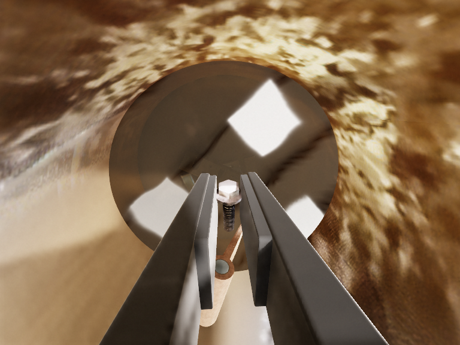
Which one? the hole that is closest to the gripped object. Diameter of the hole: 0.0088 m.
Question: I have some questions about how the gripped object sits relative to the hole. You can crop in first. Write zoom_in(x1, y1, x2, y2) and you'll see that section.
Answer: zoom_in(180, 160, 320, 300)
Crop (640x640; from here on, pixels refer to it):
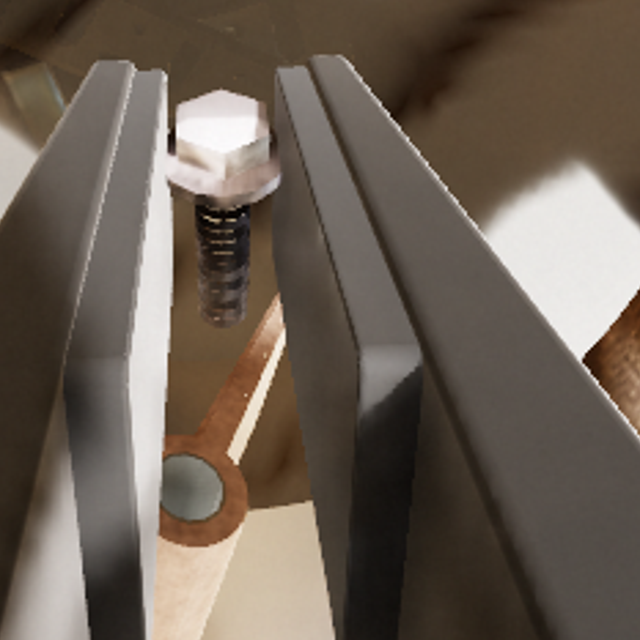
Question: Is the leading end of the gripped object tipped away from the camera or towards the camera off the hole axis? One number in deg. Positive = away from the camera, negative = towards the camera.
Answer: 16
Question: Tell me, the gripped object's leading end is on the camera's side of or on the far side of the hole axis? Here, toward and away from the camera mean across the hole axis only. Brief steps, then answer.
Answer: Leading end at (223, 311), hole at (188, 486)
Gap along the axis ≈ 24.6 mm
Pushed straight in, it lands at (173, 466)
Its miss has a component of 12.9 px away from the camera
Scale that way ≈ 6.96 px/mm
Offset = 12.9 / 6.96 = 1.9 mm
Answer: far side
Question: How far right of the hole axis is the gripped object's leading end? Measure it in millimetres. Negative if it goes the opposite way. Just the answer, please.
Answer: -2.5
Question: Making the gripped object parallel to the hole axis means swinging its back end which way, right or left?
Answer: right
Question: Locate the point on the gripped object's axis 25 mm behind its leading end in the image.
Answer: (222, 140)
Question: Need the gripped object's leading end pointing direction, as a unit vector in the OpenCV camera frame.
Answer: [0.00, 0.84, 0.54]
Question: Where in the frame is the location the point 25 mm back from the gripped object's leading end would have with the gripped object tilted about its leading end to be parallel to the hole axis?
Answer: (285, 119)
